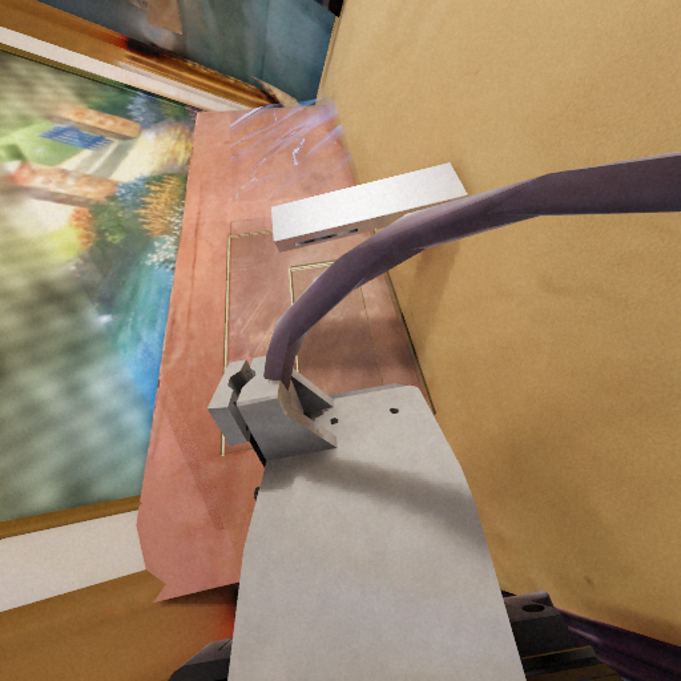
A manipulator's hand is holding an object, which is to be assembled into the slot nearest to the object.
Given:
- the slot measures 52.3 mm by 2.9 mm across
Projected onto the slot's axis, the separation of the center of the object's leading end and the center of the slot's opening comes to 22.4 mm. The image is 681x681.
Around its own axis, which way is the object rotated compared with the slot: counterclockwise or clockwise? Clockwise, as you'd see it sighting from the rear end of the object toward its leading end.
Clockwise
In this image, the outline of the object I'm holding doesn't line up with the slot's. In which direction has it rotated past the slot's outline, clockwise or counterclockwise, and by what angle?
Clockwise, 3.9°.
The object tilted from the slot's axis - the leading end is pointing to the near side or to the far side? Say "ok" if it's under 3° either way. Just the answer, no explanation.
ok
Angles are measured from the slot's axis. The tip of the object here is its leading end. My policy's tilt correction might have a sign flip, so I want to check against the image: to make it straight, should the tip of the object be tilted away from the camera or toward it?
The tip should be tilted away from the camera.
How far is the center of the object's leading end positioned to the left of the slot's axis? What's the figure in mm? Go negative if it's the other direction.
+7
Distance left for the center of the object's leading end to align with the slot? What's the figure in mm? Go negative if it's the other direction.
-7
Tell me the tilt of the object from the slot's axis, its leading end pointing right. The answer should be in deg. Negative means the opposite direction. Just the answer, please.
+0.8
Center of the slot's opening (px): [326, 237]
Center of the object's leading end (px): [321, 261]
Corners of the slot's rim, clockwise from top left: [294, 243], [357, 228], [357, 231], [295, 246]
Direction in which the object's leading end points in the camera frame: [-0.15, -0.92, 0.37]
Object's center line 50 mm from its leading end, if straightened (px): [331, 317]
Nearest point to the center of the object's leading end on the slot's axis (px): [330, 258]
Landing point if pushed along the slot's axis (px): [318, 240]
